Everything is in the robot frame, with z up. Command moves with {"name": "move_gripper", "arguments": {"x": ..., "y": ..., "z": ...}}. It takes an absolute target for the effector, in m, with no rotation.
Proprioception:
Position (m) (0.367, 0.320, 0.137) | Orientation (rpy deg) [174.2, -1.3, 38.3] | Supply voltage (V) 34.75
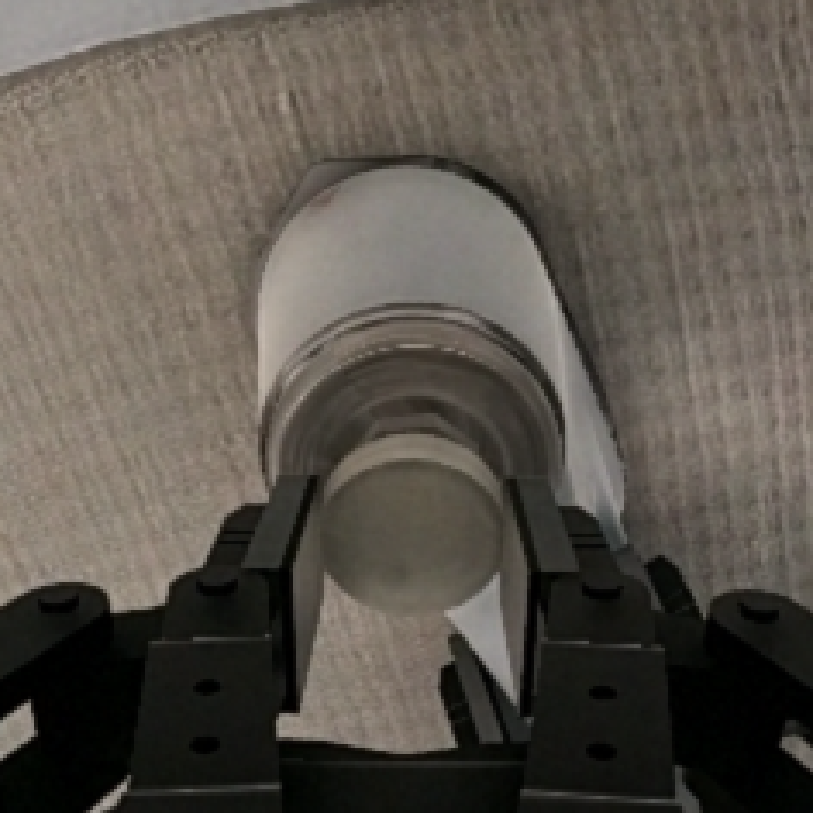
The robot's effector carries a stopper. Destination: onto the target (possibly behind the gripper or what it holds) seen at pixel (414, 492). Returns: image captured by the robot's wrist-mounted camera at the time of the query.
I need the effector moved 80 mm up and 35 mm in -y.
{"name": "move_gripper", "arguments": {"x": 0.367, "y": 0.285, "z": 0.217}}
